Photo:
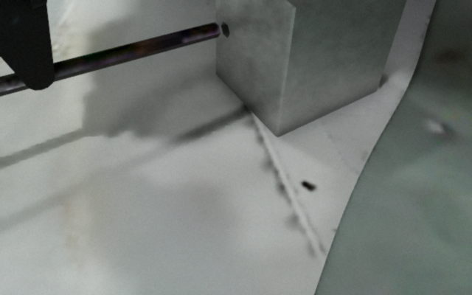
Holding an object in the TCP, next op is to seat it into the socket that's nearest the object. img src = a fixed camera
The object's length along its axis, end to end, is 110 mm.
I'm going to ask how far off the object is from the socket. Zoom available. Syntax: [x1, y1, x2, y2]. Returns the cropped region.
[140, 0, 260, 120]
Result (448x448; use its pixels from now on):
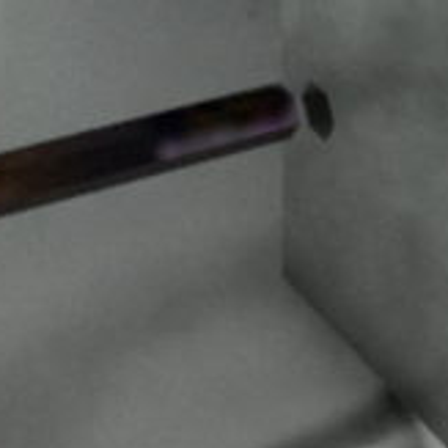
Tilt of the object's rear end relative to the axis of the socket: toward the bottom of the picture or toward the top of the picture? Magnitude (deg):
3 degrees up
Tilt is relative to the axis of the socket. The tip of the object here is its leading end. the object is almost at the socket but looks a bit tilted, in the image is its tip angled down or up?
its tip is angled down.
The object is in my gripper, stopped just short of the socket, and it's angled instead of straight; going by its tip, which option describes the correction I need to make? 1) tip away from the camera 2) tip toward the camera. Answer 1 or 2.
2
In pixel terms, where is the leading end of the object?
(285, 110)
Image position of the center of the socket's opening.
(317, 110)
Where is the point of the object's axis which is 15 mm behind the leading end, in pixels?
(150, 145)
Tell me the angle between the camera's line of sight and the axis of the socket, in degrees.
63
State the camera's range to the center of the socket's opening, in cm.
17.8 cm
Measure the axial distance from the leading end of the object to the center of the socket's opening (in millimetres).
4
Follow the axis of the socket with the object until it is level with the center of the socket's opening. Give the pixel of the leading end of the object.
(320, 98)
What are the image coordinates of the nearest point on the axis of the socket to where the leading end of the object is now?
(283, 122)
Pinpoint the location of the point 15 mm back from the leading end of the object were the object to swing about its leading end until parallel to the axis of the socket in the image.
(150, 155)
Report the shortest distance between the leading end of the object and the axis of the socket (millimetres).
2
